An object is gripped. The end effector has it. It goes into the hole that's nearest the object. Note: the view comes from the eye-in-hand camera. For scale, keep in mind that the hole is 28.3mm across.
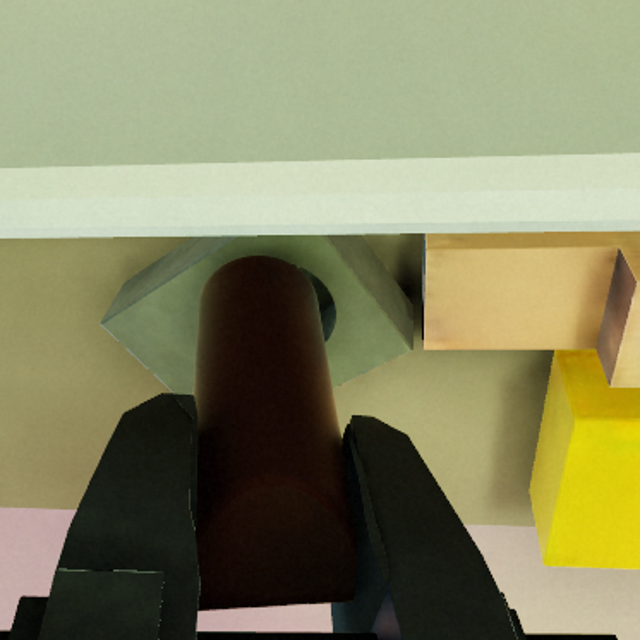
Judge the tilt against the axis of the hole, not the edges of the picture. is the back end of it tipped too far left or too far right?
right
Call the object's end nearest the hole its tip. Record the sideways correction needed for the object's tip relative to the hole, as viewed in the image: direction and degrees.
Right, 11°
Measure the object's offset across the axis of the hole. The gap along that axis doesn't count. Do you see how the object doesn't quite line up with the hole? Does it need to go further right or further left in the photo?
It needs to go further right.
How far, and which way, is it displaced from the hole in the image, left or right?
4.7 mm left
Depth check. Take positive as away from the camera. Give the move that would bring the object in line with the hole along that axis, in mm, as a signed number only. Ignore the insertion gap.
+4.8
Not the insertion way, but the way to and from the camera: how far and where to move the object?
4.8 mm farther from the camera
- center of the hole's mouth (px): (277, 312)
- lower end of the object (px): (258, 305)
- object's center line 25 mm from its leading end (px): (262, 375)
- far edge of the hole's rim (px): (264, 356)
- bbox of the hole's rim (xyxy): [219, 261, 336, 359]
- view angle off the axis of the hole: 36 degrees
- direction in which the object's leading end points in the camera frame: [-0.11, -0.64, 0.76]
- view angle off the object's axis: 34 degrees
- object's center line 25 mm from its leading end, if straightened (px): (237, 375)
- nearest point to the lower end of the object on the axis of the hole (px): (273, 327)
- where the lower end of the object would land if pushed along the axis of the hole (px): (263, 291)
